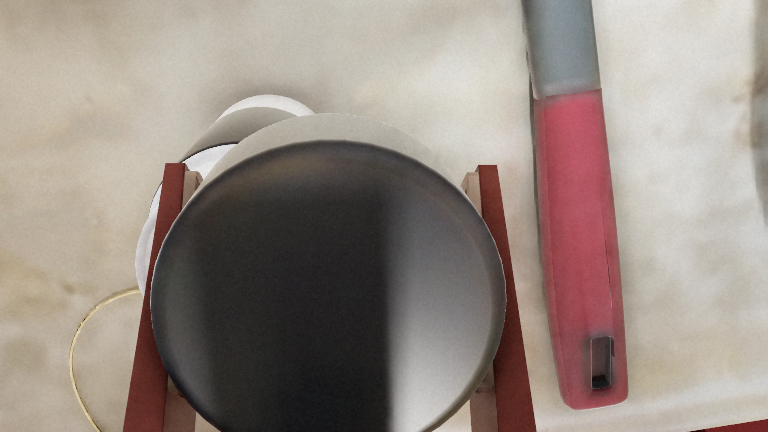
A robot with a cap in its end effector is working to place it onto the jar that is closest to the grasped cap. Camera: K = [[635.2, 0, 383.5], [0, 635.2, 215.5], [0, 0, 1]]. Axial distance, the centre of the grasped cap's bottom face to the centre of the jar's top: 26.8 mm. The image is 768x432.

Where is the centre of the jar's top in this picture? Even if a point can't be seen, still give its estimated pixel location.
(233, 270)

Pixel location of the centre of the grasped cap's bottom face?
(332, 257)

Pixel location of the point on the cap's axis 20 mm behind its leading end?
(332, 311)

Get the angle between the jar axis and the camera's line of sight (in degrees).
25 degrees

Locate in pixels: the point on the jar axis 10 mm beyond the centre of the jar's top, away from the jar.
(226, 290)

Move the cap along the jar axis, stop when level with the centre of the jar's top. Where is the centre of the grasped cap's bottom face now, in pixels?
(332, 209)

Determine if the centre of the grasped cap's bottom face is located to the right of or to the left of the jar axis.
right

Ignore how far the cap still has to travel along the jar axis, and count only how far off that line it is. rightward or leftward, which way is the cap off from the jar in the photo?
rightward

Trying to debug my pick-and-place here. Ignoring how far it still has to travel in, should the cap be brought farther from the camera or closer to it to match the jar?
Farther

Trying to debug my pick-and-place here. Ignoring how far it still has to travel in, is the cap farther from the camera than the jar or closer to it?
Closer

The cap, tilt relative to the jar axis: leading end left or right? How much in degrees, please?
0 degrees
